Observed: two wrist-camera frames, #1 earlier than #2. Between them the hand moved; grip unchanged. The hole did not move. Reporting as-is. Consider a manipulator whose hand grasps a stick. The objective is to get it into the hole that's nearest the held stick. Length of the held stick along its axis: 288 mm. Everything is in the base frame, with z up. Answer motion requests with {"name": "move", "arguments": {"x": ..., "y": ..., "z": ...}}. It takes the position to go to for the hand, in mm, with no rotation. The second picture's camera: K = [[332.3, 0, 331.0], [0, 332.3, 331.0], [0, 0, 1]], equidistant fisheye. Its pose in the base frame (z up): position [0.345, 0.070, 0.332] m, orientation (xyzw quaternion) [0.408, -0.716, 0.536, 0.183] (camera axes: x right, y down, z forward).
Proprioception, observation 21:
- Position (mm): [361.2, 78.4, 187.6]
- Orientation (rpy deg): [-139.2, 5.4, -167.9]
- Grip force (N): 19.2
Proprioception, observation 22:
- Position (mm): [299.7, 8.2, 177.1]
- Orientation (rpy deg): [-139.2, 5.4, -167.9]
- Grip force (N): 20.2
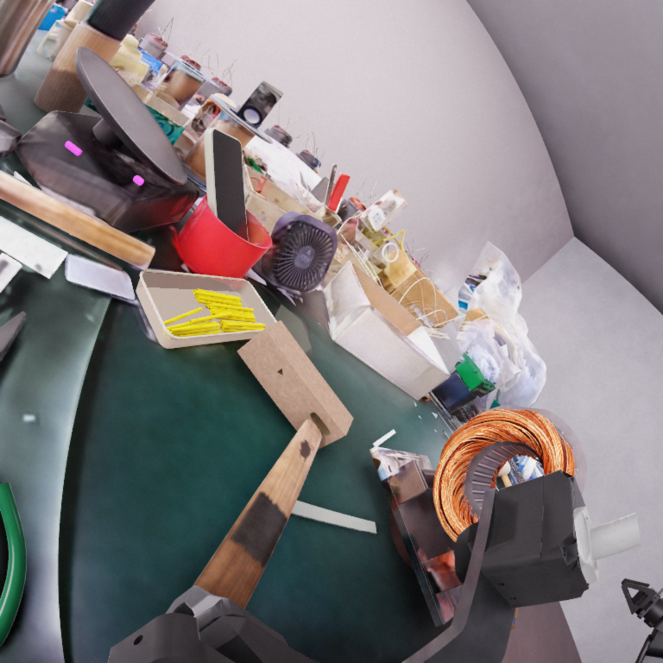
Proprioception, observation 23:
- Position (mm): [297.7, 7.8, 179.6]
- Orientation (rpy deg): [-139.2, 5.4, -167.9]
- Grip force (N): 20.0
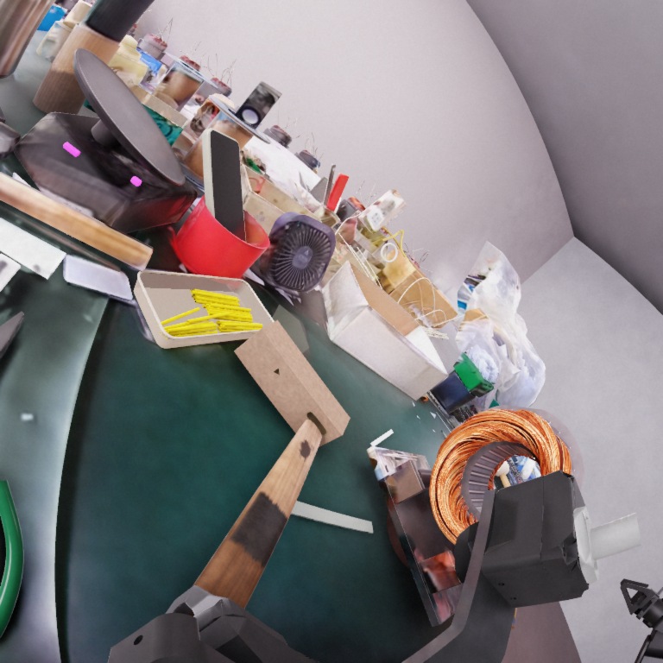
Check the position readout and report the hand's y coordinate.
7.8

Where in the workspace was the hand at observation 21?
[361.2, 78.4, 187.6]
